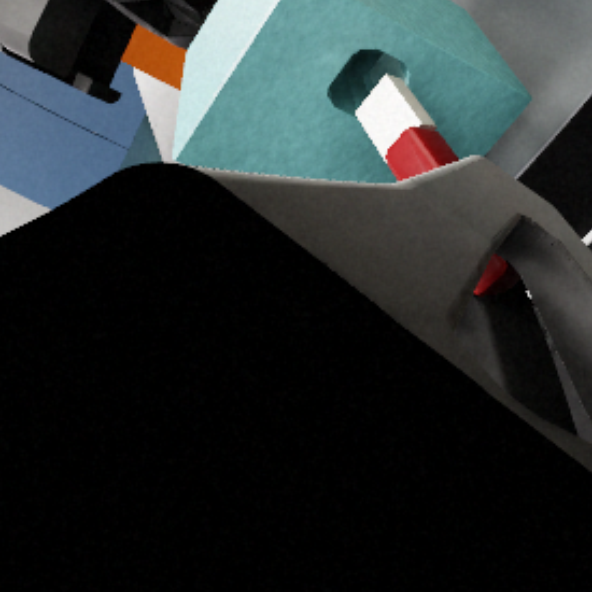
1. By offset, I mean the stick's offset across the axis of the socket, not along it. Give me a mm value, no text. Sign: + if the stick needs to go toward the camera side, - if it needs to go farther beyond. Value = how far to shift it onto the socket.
-0.6

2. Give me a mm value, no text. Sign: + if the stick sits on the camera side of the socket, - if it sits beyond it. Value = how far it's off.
0.6

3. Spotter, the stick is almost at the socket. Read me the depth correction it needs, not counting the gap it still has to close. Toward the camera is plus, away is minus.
-0.6 mm

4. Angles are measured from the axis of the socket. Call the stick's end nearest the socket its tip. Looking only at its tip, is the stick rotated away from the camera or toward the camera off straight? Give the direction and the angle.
Toward the camera, 16.4°

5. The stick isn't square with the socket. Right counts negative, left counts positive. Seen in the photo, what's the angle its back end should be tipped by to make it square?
11.2°

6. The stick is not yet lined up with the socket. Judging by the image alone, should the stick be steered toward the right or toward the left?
Toward the left

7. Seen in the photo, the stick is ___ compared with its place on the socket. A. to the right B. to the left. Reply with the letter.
A
